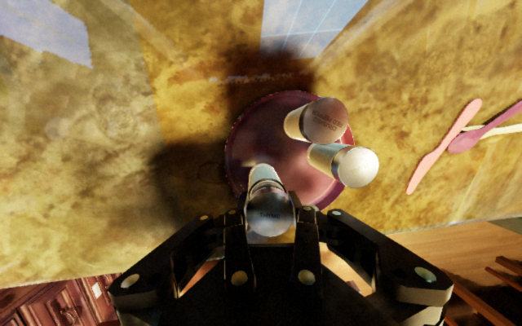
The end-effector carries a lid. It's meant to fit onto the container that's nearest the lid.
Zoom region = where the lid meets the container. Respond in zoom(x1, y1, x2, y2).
zoom(230, 150, 330, 250)
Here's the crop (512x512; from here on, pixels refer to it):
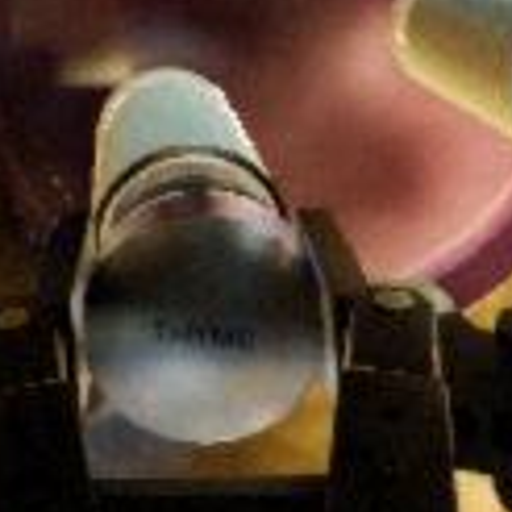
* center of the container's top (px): (195, 262)
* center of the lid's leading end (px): (201, 298)
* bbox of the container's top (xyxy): [104, 175, 288, 345]
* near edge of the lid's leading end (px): (177, 191)
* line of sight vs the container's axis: 27°
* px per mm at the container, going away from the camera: 4.6
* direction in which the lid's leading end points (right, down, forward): [0.03, -0.19, 0.98]
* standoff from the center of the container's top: 12 mm
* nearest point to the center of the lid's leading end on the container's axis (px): (202, 290)
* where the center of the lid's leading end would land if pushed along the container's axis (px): (194, 269)
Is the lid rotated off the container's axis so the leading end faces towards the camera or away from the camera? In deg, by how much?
away, 2°
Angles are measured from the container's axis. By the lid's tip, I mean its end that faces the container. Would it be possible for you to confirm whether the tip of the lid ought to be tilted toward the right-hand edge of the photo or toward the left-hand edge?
It ought to be tilted toward the left-hand edge.
